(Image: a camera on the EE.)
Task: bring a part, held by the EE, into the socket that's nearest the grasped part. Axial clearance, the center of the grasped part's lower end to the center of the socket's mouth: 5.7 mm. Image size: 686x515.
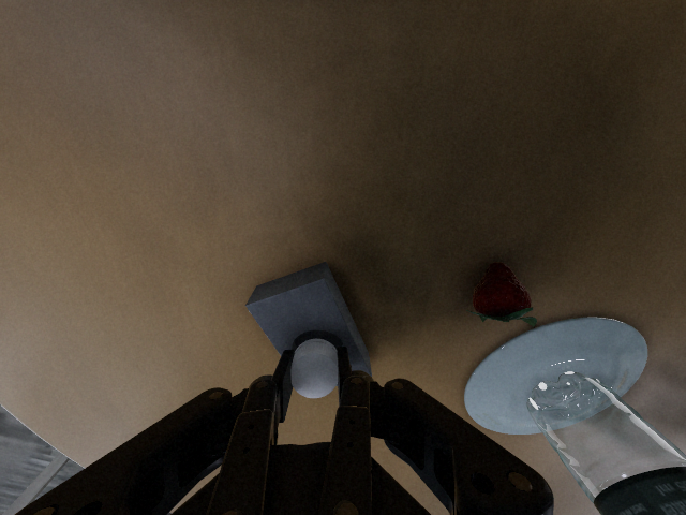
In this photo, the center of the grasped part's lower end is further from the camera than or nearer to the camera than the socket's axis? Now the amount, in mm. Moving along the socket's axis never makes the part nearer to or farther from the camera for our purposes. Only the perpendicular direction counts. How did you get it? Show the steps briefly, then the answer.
Leading end at x=316, y=360, socket at x=318, y=350
Gap along the axis ≈ 5.7 mm
Pushed straight in, it lands at x=316, y=353
Its miss has a component of 3.6 px further from the camera
Scale that way ≈ 1.05 px/mm
Offset = 3.6 / 1.05 = 3.4 mm
=> further, 3.4 mm

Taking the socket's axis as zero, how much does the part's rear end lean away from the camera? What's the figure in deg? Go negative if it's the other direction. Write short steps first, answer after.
Leading end at x=316, y=360
10 mm back along its center line: x=315, y=369
If it were straight, that would be at x=315, y=373
The difference has a component of 3.7 px nearer to the camera
At about 1.09 px/mm, that's 3.7 / 1.09 = 3.4 mm
Its rear end leans asin(3.4 / 10) = 20° that way, so its leading end points further from the camera
=> -20

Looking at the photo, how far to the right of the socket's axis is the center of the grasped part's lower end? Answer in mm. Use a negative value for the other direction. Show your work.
Leading end at x=316, y=360, socket at x=318, y=350
Gap along the axis ≈ 5.7 mm
Pushed straight in, it lands at x=316, y=353
Its miss has a component of 0.8 px to the left
Scale that way ≈ 1.45 px/mm
Offset = 0.8 / 1.45 = 0.6 mm
=> -0.6

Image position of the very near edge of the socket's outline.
x=320, y=330

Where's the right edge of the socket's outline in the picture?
x=344, y=352

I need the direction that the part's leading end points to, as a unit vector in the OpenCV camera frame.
[-0.05, -0.11, 0.99]

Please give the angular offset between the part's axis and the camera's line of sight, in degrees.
30 deg

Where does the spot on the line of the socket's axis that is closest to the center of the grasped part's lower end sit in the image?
x=317, y=357
